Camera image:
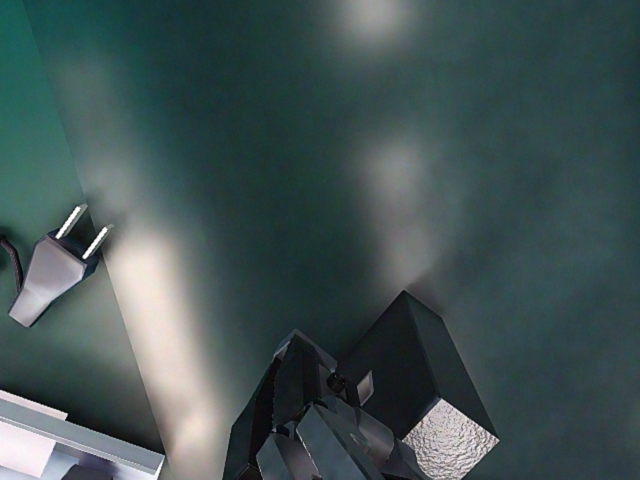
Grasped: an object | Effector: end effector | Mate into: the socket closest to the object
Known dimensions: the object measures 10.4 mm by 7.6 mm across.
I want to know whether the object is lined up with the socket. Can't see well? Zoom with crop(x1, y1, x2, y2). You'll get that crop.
crop(270, 310, 410, 450)
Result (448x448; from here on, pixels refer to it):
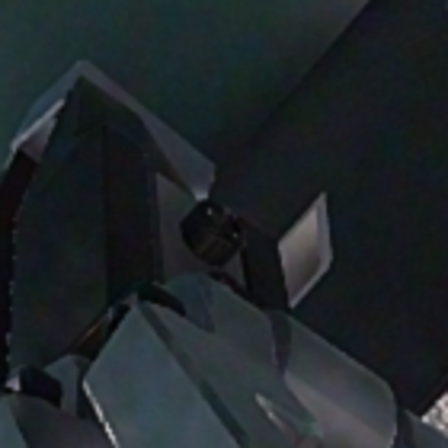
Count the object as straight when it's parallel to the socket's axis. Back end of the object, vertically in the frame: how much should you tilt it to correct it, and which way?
4°, down
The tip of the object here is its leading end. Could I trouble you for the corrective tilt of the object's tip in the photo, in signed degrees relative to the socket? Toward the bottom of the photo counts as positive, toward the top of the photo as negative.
-4°
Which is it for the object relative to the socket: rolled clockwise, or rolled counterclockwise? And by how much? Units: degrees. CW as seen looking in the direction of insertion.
clockwise, 18 degrees
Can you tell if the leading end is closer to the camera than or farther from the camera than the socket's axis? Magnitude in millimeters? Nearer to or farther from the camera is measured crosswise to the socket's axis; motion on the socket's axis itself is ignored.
closer, 1.7 mm
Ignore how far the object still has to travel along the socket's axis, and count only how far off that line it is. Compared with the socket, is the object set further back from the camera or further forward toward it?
Further forward
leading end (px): (182, 215)
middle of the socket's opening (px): (276, 284)
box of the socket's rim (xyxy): [234, 208, 321, 363]
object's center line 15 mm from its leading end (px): (77, 130)
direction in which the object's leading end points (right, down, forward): [0.76, 0.64, 0.10]
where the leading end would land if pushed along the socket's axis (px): (282, 285)
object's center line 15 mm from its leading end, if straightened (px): (72, 138)
